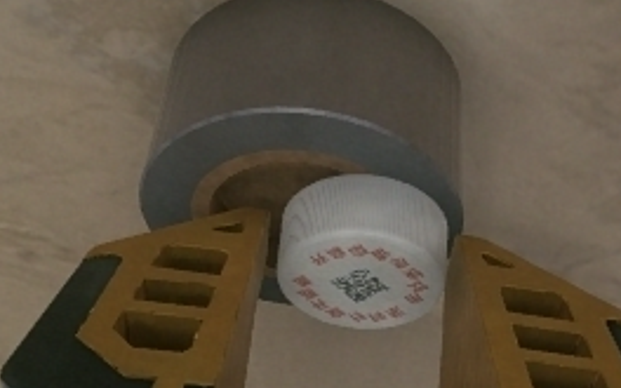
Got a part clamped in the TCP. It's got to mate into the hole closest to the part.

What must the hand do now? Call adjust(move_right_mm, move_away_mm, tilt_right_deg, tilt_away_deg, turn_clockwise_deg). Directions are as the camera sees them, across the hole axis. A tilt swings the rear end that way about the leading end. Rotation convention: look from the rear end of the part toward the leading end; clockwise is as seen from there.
adjust(-12.0, 0.7, 1, 2, 0)

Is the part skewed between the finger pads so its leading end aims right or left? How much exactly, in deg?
1° left
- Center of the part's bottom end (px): (364, 228)
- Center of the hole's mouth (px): (299, 221)
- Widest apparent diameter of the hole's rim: 184 px
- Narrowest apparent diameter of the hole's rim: 110 px
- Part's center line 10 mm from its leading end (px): (361, 272)
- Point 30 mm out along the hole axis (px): (282, 365)
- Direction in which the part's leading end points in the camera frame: [0.09, -0.76, 0.65]
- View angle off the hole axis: 54°
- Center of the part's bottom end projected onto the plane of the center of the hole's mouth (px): (364, 225)
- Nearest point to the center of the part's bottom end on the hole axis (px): (299, 224)
